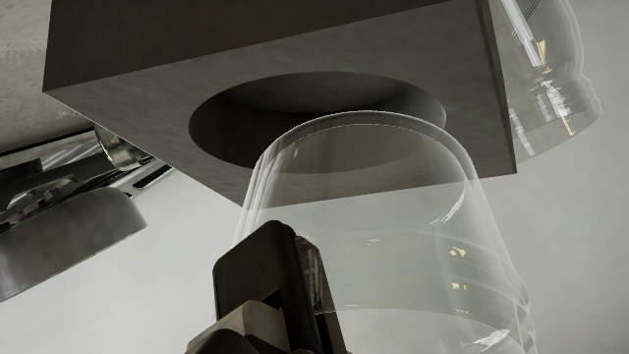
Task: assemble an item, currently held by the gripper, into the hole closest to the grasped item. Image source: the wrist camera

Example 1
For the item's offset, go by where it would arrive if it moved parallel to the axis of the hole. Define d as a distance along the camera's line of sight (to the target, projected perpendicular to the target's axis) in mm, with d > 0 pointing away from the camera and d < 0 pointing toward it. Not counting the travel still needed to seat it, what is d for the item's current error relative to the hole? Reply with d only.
5.6
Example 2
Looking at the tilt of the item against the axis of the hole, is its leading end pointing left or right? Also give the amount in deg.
Right, 1°
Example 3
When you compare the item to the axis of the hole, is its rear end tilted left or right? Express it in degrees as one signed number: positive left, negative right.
1
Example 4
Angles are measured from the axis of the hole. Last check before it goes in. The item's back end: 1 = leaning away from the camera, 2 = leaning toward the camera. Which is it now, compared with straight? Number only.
2
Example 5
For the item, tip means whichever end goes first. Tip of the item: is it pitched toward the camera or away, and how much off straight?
Away, 19°
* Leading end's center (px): [361, 180]
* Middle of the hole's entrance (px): [317, 131]
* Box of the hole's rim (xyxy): [188, 71, 446, 173]
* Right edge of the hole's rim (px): [445, 124]
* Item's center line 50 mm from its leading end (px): [368, 329]
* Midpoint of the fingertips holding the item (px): [264, 254]
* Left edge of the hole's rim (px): [191, 138]
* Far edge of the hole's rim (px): [322, 173]
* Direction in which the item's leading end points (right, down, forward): [0.00, -0.79, 0.61]
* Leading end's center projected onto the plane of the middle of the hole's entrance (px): [358, 136]
